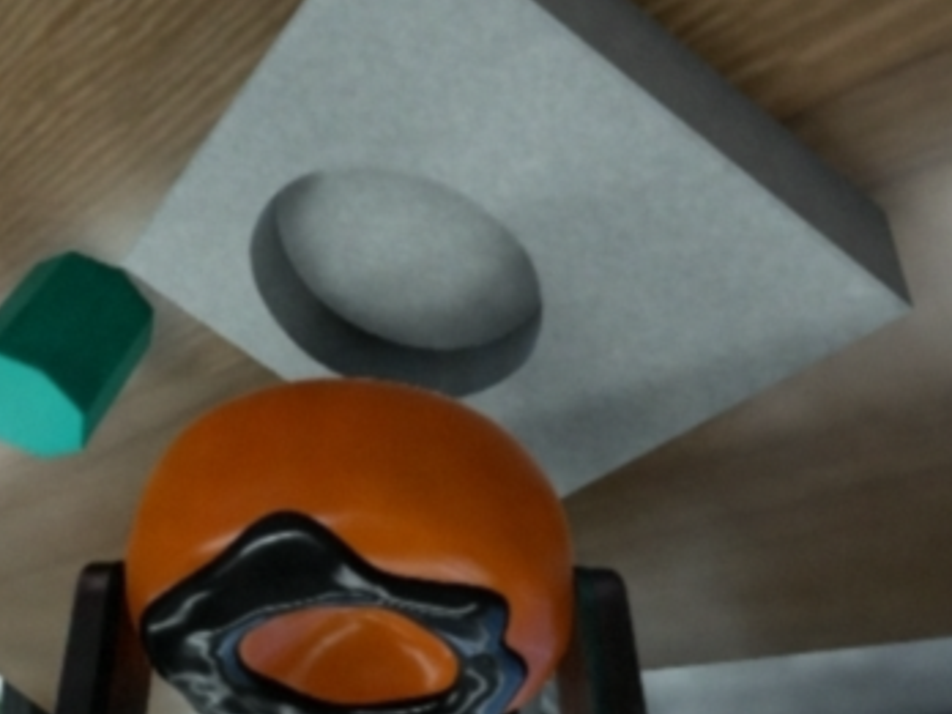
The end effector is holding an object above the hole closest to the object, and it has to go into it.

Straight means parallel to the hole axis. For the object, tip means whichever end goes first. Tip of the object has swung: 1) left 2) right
1
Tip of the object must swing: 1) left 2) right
2
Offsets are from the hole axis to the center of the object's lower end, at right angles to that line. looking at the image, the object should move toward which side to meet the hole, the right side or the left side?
the left side
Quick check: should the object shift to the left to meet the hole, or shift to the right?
It should shift to the left.
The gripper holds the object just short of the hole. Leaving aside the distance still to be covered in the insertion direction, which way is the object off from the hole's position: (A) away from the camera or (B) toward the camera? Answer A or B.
B
